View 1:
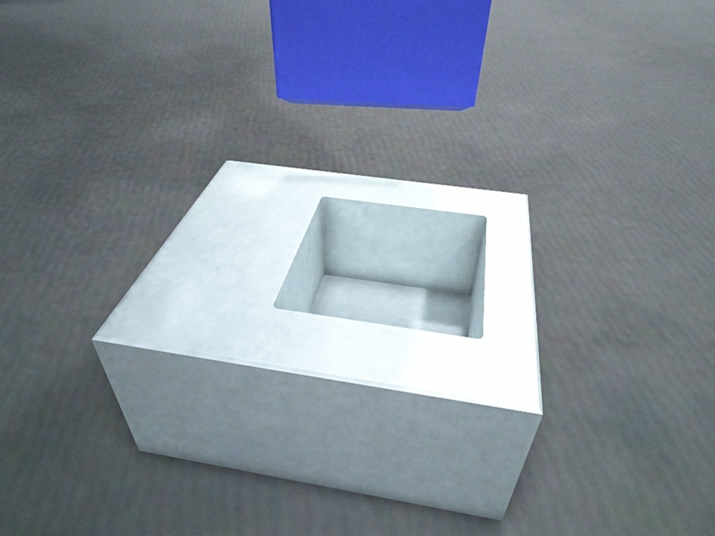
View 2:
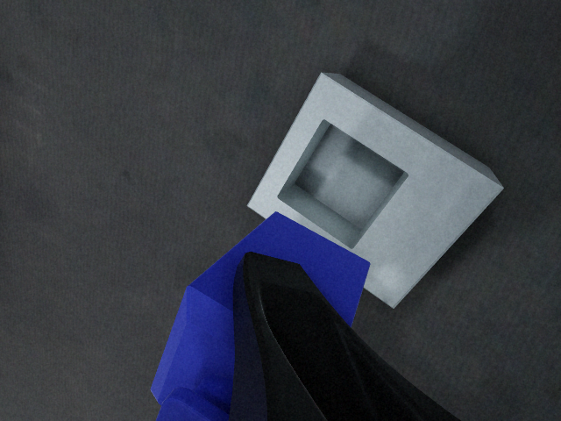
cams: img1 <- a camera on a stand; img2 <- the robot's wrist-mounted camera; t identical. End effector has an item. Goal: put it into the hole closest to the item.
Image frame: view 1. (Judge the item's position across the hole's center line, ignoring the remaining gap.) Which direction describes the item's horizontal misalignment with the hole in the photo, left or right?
Left
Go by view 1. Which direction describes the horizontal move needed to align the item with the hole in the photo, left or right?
Right
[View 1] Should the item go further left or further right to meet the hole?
right
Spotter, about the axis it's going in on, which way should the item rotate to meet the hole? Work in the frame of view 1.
Clockwise
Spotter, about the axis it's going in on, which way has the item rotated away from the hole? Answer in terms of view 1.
Counterclockwise
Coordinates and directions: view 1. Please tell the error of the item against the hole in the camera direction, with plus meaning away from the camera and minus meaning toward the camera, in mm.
+33.2 mm
